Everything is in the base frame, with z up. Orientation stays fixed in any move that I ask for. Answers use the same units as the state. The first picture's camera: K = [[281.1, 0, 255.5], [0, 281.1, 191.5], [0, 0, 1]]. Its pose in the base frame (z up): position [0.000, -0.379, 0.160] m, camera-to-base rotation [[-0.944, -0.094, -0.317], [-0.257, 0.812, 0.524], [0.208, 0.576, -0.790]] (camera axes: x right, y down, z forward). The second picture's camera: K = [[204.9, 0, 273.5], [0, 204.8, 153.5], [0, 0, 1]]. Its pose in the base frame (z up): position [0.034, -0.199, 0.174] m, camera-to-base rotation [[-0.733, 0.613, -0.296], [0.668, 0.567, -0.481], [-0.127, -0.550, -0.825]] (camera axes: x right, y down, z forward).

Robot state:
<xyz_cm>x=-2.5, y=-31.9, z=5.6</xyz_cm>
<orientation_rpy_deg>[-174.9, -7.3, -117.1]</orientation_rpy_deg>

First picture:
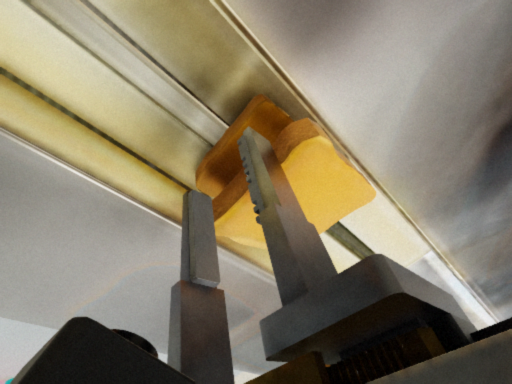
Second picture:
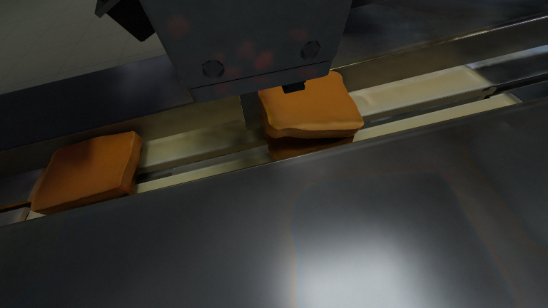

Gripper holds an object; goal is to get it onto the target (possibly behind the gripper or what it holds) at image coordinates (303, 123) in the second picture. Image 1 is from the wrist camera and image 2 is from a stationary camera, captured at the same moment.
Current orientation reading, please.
[-174.9, -7.3, -117.1]
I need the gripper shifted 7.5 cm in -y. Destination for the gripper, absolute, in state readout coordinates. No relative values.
x=-2.5, y=-39.4, z=5.6
